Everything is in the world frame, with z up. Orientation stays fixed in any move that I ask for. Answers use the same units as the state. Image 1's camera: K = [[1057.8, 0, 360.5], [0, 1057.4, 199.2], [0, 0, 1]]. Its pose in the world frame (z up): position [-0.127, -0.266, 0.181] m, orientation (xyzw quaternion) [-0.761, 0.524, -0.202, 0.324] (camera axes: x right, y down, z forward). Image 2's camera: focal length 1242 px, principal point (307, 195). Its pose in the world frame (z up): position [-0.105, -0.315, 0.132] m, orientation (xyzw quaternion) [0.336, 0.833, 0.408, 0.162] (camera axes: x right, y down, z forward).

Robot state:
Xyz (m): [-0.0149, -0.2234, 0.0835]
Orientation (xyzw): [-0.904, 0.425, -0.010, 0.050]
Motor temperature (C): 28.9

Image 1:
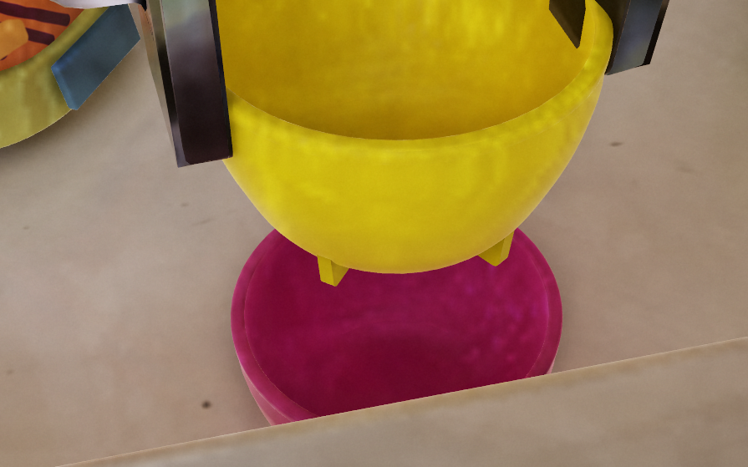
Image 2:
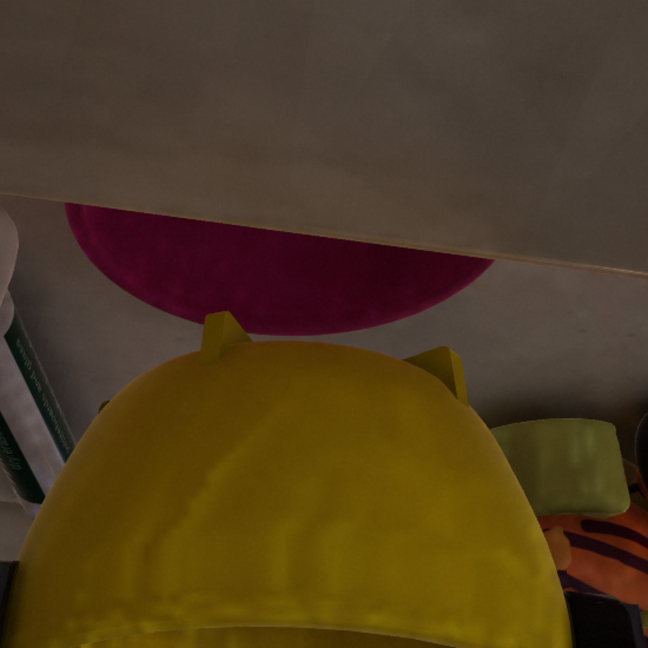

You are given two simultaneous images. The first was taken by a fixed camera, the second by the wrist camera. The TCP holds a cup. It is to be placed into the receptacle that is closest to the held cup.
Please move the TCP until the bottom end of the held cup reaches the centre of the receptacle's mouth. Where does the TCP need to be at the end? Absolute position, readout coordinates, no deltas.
[-0.0147, -0.2232, 0.0565]
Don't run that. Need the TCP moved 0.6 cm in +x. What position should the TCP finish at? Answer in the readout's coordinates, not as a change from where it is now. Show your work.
Now at [-0.0149, -0.2234, 0.0835]
Move by [0.0060, 0.0000, 0.0000]
x: -0.0149 + 0.0060 = -0.0089
y: -0.2234 + 0.0000 = -0.2234
z: 0.0835 + 0.0000 = 0.0835
Answer: [-0.0089, -0.2234, 0.0835]
